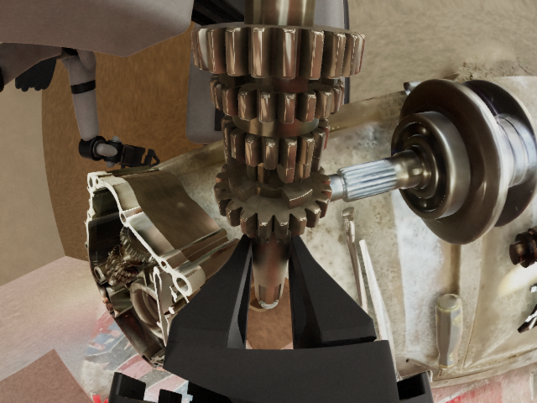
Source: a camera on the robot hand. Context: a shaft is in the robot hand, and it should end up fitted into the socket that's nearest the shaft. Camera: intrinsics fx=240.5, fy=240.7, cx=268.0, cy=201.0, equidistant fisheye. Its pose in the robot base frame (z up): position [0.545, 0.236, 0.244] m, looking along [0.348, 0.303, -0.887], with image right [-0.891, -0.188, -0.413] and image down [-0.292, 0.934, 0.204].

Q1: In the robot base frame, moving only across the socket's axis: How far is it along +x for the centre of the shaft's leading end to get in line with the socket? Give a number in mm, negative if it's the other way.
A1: 7.7

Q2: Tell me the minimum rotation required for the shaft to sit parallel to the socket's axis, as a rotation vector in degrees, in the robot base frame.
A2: [-1, 0, 0]

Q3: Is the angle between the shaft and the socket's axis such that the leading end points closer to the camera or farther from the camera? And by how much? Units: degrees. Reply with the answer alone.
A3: Closer, 0.5°

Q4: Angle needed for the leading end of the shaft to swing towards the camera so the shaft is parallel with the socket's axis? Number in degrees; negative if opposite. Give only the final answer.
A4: -0.5

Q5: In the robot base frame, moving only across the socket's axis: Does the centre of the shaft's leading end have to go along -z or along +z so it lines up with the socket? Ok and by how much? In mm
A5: -z, 0.2 mm

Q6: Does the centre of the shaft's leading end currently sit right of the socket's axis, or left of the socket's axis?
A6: Right

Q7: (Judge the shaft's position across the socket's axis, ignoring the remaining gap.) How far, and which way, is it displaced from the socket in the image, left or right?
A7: 6.7 mm right

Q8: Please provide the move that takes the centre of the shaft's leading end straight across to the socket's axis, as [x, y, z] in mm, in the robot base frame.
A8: [7.7, -0.6, -0.2]

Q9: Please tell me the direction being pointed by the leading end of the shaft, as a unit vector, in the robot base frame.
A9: [0.05, 0.88, -0.47]

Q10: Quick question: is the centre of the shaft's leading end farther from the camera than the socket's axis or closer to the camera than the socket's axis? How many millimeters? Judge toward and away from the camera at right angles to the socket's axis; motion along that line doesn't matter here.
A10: Closer, 4.0 mm

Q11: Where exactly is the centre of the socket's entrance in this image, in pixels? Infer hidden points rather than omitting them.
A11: (260, 296)

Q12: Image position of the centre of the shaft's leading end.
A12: (268, 299)

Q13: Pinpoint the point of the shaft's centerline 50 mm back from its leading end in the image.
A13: (269, 271)

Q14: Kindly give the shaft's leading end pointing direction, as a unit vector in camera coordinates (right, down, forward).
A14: [-0.02, 0.71, 0.70]

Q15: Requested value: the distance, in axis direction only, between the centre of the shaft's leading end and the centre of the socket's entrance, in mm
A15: 2.1 mm

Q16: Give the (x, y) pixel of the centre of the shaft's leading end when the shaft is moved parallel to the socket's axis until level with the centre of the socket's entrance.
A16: (268, 300)

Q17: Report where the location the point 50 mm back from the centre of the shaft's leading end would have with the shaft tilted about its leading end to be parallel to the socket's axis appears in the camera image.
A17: (269, 271)
